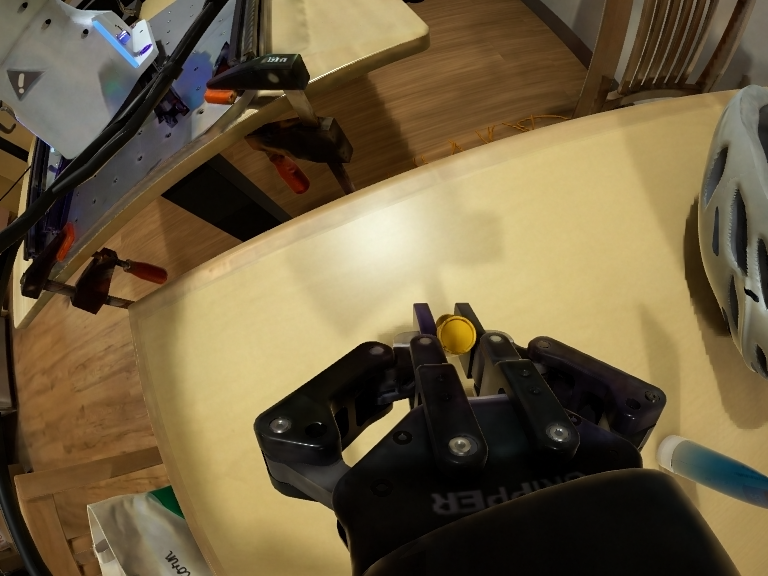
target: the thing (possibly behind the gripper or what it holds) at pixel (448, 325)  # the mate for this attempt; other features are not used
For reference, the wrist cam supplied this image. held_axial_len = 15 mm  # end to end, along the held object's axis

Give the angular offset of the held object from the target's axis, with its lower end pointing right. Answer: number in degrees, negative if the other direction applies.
-9.5
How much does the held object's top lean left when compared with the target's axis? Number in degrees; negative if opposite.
-9.5
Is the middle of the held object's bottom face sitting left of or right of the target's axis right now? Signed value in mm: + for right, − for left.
-0.6
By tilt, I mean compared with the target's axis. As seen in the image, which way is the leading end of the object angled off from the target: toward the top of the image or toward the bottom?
bottom
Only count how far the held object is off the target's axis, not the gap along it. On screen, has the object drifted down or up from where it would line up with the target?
Down
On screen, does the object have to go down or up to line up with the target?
Up
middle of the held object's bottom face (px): [450, 339]
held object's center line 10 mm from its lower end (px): [455, 336]
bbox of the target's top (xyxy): [438, 314, 459, 335]
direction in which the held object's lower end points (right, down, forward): [-0.01, 0.27, 0.96]
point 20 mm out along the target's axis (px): [450, 322]
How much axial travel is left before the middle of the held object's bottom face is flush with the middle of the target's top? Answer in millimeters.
Hard to tell when looking along the axis: probably 25 to 44 mm. A look from the side would settle it.
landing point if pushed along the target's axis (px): [448, 340]
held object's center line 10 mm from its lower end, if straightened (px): [451, 339]
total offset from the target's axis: 8.3 mm
